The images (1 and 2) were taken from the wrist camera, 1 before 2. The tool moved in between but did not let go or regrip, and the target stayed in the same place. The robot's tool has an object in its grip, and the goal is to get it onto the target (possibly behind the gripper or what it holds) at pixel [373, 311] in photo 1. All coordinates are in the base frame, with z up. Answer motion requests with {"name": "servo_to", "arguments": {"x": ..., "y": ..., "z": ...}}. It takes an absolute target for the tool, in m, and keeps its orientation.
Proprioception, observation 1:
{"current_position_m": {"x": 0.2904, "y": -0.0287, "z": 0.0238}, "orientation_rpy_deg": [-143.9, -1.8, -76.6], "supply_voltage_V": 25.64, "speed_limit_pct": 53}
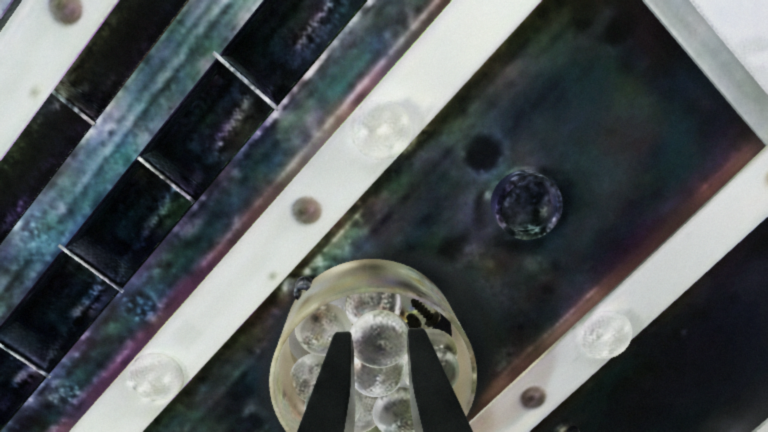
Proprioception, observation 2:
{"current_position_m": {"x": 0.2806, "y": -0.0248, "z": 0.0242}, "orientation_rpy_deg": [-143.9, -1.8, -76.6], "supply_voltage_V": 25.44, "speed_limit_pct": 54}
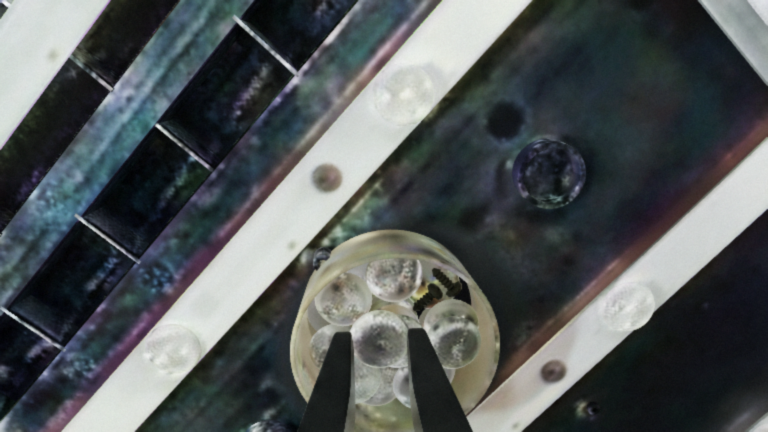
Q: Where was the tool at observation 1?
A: {"x": 0.2904, "y": -0.0287, "z": 0.0238}
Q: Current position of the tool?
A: {"x": 0.2806, "y": -0.0248, "z": 0.0242}
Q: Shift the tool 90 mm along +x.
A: {"name": "servo_to", "arguments": {"x": 0.3706, "y": -0.0248, "z": 0.0242}}
